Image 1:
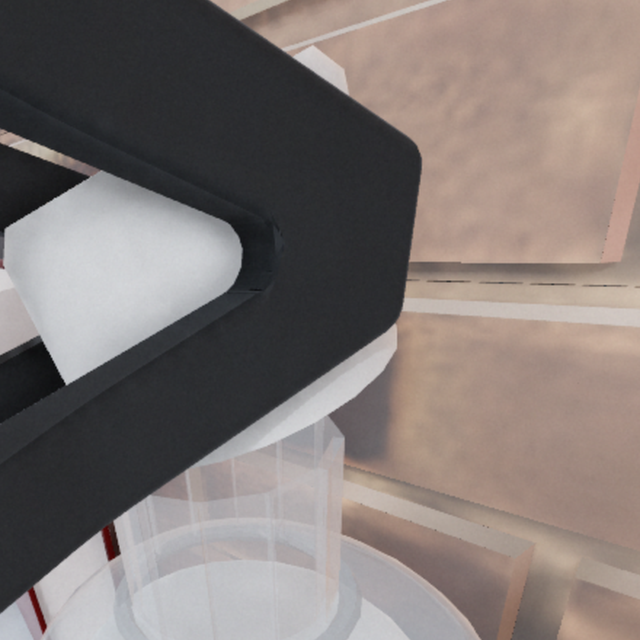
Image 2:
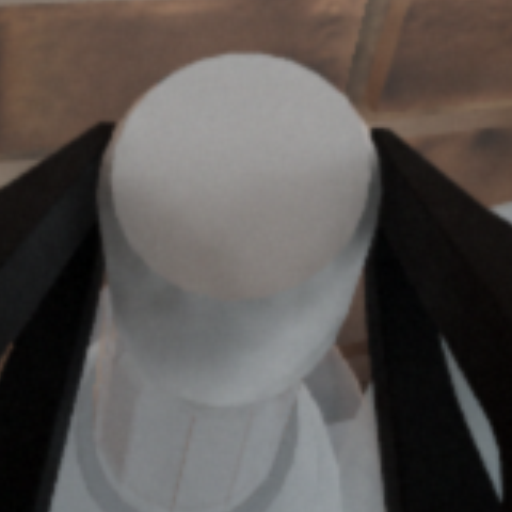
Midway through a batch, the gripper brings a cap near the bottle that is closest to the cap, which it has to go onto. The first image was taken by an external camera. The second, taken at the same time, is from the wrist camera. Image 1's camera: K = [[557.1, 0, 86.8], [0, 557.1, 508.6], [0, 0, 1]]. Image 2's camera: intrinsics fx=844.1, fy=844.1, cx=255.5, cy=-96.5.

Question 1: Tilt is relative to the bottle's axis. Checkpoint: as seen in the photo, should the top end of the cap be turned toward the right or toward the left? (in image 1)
right
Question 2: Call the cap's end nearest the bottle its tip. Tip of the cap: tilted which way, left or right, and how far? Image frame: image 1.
15.2° to the right
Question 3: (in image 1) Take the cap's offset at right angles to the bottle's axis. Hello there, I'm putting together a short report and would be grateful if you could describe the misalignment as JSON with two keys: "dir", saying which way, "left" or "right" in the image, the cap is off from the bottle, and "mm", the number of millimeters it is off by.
{"dir": "right", "mm": 3}
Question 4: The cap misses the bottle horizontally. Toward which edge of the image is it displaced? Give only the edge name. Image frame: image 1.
right
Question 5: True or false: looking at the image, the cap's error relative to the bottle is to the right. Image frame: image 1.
True
